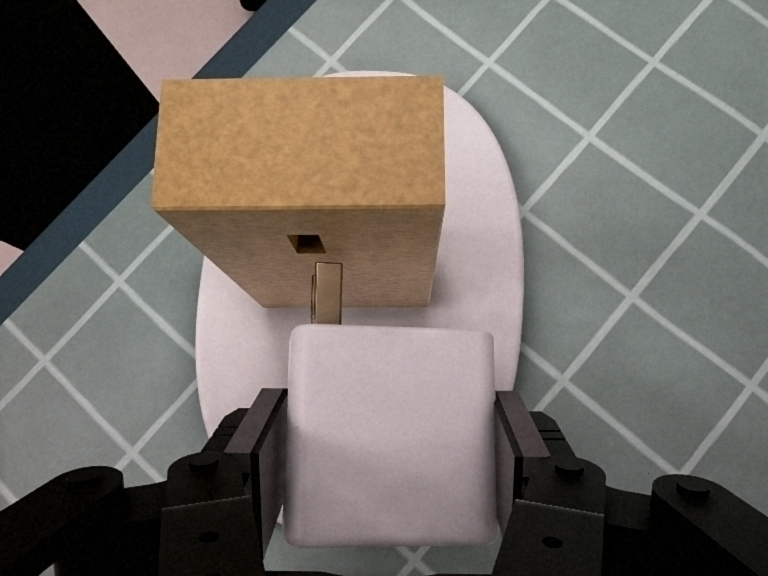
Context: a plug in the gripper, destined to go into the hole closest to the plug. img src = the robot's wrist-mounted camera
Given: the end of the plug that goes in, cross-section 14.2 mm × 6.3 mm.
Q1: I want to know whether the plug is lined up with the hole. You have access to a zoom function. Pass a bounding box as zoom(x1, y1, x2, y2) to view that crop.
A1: zoom(140, 180, 430, 470)
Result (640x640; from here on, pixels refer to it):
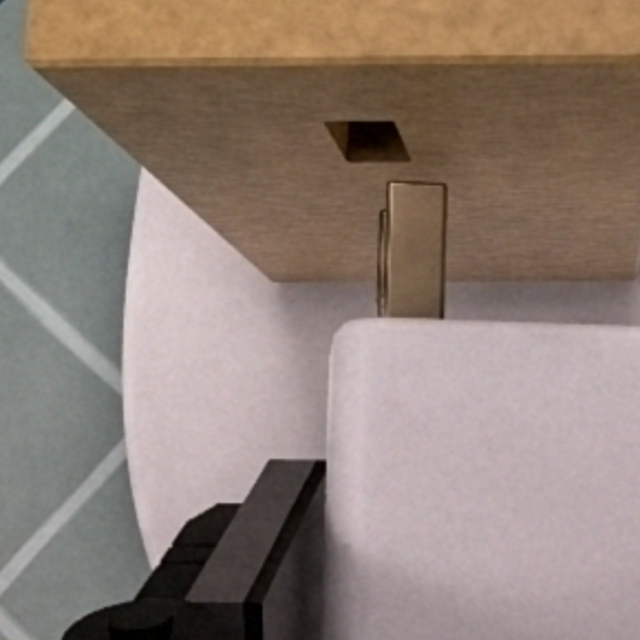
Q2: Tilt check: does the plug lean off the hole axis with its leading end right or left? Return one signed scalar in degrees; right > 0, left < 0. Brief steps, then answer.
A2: Leading end at [412, 197]
30 mm back along its center line: [404, 477]
If it were straight, that would be at [405, 477]
The difference has a component of 1.2 px left
At about 9.68 px/mm, that's 1.2 / 9.68 = 0.1 mm
Its back end leans asin(0.1 / 30) = 0° that way
Answer: 0
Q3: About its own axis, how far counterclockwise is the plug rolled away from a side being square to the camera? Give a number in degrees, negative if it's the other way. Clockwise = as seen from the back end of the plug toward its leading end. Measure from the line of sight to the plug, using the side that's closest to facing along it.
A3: -4
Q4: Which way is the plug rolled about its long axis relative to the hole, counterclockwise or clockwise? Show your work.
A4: Across its leading end, its midline runs from [383, 195] to [441, 198]
Matched to the hole, that would run from [383, 197] to [441, 197]
So it's rolled about 12° clockwise
Answer: clockwise
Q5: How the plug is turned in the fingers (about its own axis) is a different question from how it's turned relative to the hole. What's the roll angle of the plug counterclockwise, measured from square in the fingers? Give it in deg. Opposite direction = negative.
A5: -11
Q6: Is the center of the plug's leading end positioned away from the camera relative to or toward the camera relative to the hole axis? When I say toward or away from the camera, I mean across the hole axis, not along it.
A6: away
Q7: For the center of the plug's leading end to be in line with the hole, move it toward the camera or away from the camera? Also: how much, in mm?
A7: 8.5 mm toward
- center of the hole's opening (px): [369, 142]
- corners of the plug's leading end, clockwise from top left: [387, 178], [448, 182], [434, 213], [379, 210]
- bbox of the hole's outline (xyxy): [322, 120, 412, 162]
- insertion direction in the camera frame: [0.00, -0.98, 0.22]
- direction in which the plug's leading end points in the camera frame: [0.01, -0.98, 0.22]
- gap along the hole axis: 3.5 mm
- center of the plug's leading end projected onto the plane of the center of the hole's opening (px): [413, 166]
